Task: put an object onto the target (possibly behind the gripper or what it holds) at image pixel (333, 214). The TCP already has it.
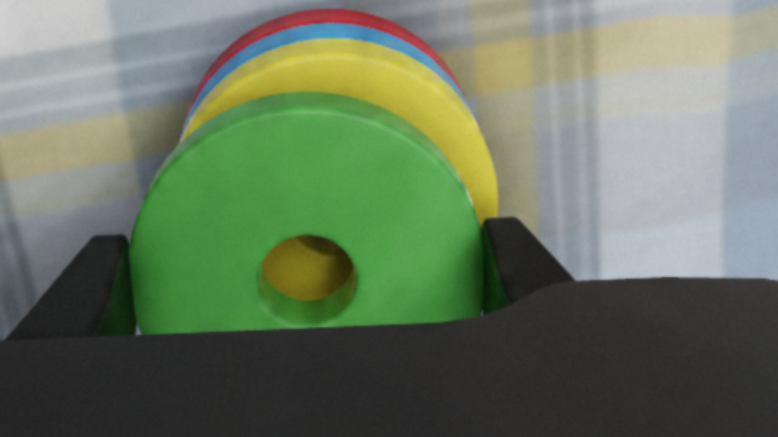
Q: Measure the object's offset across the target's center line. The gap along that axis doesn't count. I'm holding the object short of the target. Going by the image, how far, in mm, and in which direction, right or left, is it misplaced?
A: 3.5 mm, left
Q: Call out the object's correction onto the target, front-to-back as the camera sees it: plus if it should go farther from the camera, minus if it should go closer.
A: -2.9 mm
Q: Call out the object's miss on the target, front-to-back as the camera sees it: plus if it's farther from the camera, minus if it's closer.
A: +2.9 mm
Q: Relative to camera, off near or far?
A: Far
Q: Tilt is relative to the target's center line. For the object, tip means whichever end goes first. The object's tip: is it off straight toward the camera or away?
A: Away, by 3°.
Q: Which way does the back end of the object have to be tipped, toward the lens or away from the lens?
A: Away from the lens
